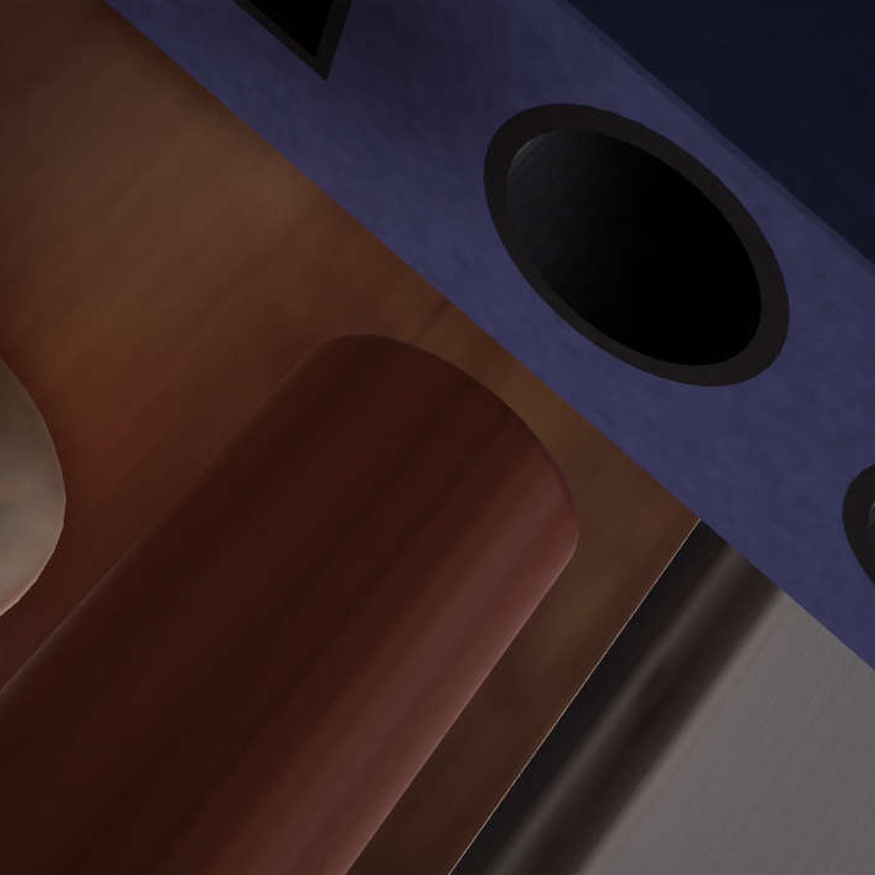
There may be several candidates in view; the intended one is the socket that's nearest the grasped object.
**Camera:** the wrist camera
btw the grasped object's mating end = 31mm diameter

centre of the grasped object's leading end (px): (442, 450)
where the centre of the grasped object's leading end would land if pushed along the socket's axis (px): (645, 221)
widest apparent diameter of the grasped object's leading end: 330 px
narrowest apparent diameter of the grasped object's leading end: 154 px
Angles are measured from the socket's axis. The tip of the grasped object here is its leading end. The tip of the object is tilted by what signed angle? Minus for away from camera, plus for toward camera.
-5°
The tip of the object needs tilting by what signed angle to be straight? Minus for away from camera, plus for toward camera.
+5°
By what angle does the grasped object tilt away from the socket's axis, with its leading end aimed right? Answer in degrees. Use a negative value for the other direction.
-2
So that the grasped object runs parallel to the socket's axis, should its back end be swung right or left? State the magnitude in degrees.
2° left
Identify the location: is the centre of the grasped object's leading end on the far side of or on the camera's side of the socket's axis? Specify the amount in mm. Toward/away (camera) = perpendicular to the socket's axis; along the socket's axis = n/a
6.5 mm to the camera's side
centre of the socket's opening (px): (627, 253)
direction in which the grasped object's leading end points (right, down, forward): [0.58, -0.70, 0.43]
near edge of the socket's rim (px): (691, 182)
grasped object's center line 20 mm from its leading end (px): (315, 608)
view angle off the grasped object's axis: 62°
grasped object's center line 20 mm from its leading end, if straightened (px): (305, 606)
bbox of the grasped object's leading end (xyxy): [310, 324, 585, 563]
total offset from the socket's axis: 6.6 mm
